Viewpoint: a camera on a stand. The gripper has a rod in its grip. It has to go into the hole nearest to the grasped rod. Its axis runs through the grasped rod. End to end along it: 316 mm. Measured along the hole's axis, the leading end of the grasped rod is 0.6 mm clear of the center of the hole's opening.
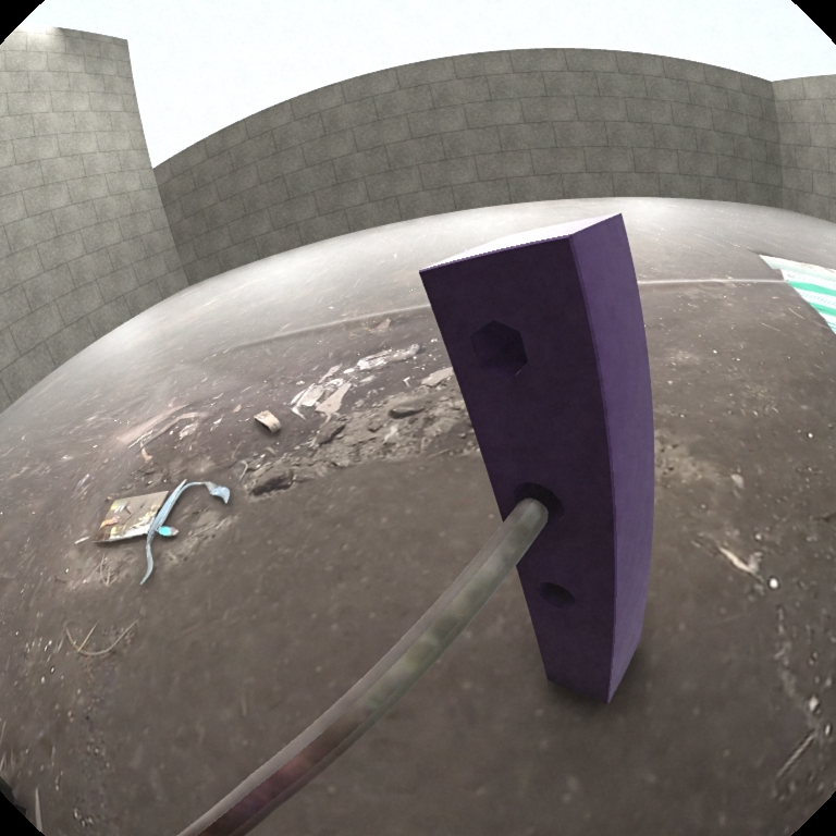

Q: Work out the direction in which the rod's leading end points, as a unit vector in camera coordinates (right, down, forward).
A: [0.65, -0.56, 0.51]
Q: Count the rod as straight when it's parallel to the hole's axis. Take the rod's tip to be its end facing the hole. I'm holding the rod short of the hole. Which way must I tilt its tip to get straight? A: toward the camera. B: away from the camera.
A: B
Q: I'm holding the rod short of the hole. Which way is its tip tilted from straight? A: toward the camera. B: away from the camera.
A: A
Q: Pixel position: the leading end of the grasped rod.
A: (537, 505)
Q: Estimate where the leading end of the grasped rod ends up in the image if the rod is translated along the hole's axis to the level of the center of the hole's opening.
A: (538, 504)
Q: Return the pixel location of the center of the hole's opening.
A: (538, 504)
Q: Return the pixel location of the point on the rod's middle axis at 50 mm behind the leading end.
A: (379, 695)
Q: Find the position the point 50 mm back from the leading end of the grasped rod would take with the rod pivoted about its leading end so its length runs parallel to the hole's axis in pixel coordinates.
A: (380, 697)
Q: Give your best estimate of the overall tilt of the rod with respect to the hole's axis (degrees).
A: 4°
